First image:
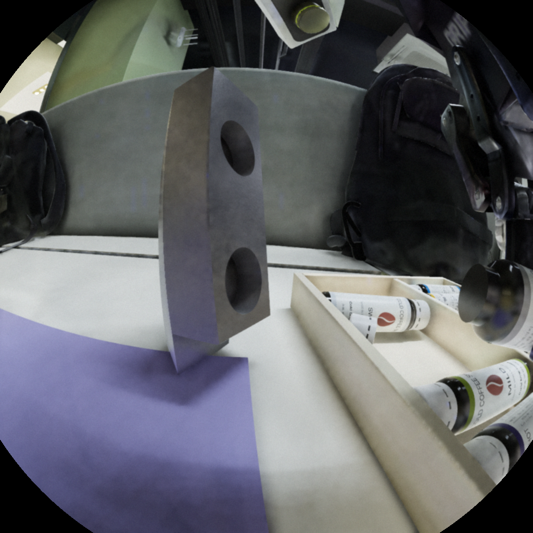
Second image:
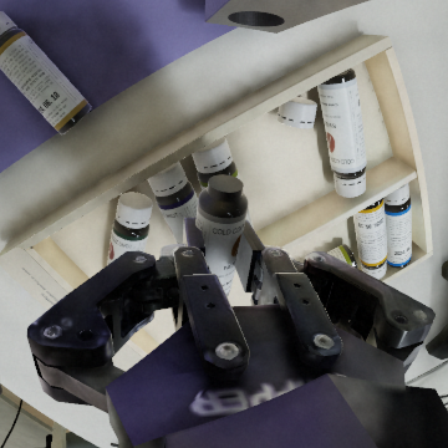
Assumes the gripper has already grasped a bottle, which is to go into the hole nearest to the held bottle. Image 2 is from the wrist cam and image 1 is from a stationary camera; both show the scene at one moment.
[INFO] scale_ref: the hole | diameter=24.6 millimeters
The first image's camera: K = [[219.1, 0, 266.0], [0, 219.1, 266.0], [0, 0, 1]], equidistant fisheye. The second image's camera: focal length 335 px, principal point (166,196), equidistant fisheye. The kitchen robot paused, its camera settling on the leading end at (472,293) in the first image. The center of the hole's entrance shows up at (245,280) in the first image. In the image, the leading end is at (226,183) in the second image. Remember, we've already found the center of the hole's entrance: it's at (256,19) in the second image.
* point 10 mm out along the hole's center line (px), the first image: (270,280)
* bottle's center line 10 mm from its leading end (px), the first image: (496,300)
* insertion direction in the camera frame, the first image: [-0.89, 0.04, 0.45]
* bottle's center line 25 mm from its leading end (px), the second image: (219,227)
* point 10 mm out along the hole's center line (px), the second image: (255,41)
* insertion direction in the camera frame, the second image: [0.05, -0.96, -0.27]
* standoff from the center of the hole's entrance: 73.4 mm
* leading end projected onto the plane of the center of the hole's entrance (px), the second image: (236,18)
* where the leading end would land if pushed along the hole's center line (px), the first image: (234,295)
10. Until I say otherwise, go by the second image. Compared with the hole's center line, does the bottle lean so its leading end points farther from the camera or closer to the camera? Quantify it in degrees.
16° closer
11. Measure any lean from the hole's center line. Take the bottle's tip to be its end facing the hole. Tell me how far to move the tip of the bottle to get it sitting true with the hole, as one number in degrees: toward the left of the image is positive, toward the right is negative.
3°
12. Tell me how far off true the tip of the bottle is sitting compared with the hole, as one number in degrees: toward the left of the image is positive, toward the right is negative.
-3°
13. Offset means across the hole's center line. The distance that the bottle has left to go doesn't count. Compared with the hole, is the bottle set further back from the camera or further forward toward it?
Further back
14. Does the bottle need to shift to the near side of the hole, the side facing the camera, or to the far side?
near
